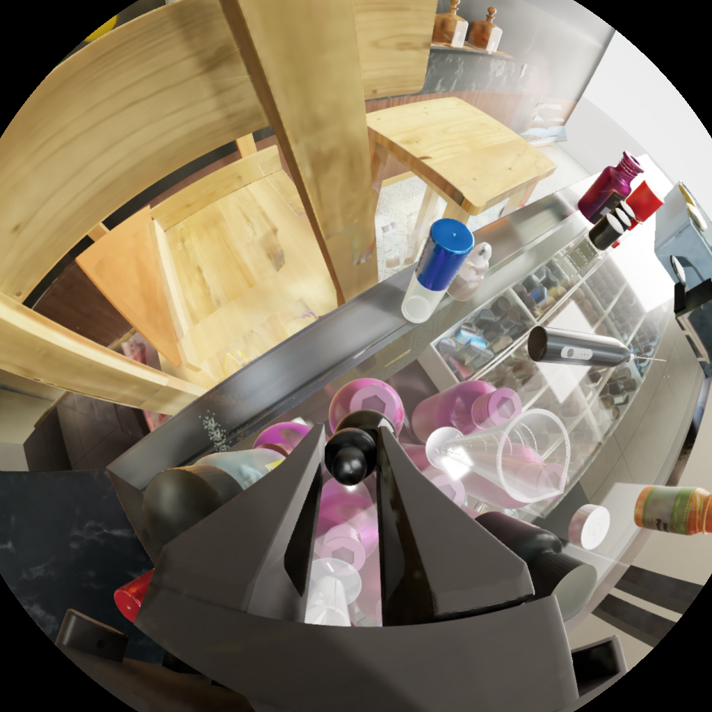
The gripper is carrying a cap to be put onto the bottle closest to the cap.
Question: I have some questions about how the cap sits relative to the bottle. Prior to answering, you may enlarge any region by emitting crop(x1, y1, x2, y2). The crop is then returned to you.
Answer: crop(280, 400, 410, 530)
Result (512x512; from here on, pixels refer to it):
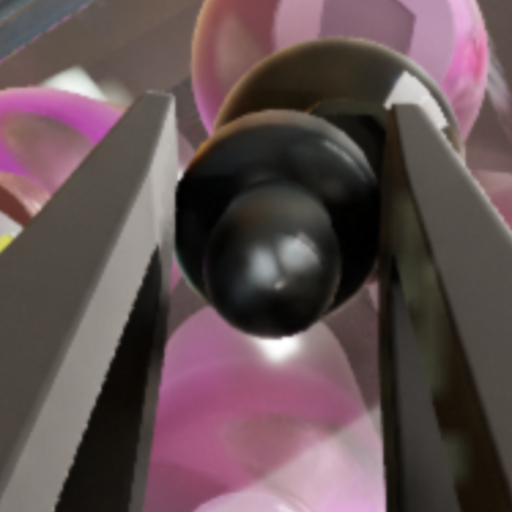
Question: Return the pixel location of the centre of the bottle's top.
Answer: (349, 169)
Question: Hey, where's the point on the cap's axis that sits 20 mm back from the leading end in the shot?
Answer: (274, 247)
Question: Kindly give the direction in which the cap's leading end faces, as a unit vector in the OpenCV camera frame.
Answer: [0.01, 0.13, 0.99]
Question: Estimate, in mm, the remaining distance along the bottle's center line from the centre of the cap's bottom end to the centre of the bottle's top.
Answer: Unclear when looking along the axis: about 0 to 9 mm. A side view would help.
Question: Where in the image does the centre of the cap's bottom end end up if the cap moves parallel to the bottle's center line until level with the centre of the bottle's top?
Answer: (279, 203)
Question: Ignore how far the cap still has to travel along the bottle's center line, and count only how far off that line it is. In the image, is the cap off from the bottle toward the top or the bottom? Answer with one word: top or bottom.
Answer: bottom
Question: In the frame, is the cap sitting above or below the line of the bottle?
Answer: Below
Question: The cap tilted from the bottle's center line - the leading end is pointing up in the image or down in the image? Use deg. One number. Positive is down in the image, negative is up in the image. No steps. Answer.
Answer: -8.0
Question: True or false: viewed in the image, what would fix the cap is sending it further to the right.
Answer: True
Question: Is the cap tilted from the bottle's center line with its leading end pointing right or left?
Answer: right
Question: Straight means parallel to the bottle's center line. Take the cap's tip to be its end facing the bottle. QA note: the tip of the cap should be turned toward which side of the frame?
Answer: Left
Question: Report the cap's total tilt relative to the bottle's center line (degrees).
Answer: 8.1
